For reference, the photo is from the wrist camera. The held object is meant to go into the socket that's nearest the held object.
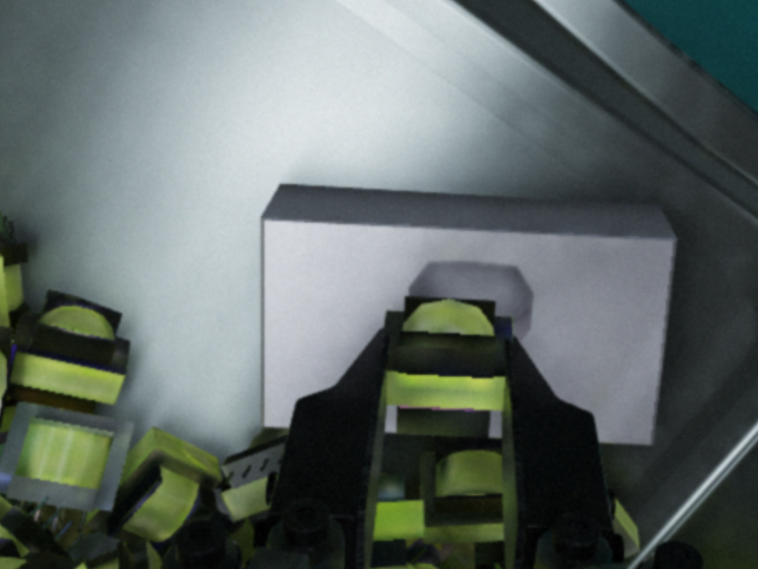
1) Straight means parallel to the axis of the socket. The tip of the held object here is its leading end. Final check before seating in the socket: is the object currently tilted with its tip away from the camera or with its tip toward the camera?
It is tilted with its tip 10° toward the camera.

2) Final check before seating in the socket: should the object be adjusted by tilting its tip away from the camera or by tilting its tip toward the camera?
It should be adjusted by tilting its tip 10° away from the camera.

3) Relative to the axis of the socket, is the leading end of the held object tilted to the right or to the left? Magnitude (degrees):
right, 1 deg

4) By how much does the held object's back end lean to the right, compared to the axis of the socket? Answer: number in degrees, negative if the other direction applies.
-1
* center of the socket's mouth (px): (470, 308)
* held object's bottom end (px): (448, 329)
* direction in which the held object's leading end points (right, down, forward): [0.01, -0.45, 0.89]
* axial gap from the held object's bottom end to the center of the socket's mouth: 11.5 mm
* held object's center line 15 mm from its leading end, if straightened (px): (446, 365)
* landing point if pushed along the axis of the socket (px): (449, 305)
